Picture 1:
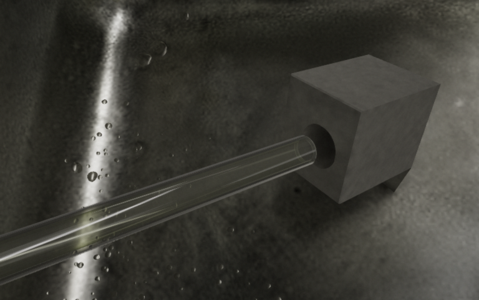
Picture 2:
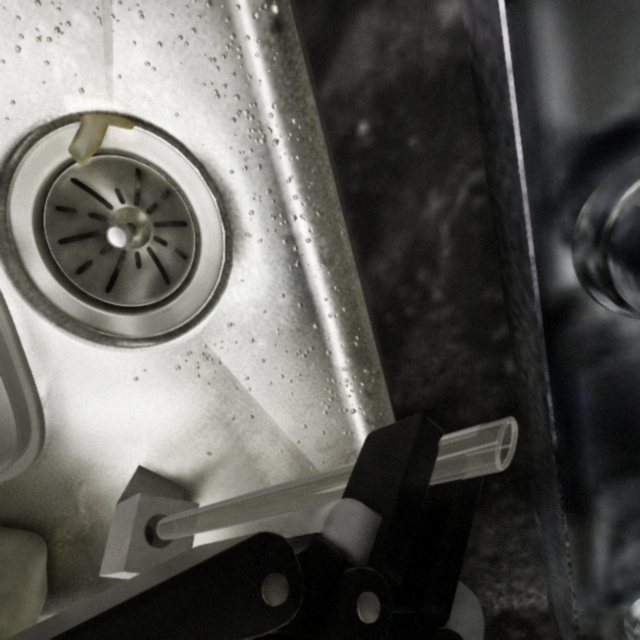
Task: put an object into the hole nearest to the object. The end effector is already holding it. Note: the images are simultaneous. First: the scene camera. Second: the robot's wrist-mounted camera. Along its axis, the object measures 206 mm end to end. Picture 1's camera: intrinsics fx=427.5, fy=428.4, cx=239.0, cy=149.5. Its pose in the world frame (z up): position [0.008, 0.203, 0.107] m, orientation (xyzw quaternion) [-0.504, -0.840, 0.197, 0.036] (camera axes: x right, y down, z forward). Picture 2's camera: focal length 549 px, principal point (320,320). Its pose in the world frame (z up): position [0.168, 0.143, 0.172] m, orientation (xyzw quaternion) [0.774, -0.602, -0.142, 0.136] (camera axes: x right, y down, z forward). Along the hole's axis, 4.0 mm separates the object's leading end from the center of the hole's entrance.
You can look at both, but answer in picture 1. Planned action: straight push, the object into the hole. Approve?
Yes. It's lined up and straight, so slide it straight in.
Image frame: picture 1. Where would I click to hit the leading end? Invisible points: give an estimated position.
(306,149)
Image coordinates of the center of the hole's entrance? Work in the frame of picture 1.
(318,146)
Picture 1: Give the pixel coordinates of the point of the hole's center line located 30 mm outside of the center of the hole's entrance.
(248,173)
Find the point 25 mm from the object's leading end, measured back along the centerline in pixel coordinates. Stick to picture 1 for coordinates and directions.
(247,170)
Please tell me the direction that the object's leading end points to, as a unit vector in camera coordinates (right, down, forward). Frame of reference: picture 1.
[0.80, -0.26, 0.54]
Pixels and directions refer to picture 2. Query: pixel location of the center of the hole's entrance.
(160,531)
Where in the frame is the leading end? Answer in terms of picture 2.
(166,528)
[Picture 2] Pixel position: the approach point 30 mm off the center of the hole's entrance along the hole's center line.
(183,523)
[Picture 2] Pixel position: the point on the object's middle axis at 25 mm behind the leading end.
(185,523)
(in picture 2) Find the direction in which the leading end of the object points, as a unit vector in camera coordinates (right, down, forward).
[-0.56, 0.37, 0.74]
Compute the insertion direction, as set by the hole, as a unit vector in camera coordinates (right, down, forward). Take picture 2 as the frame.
[-0.56, 0.39, 0.73]
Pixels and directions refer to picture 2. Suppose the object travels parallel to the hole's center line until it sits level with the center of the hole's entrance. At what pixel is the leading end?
(163,529)
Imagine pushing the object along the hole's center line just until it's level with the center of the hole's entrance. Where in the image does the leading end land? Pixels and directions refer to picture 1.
(314,146)
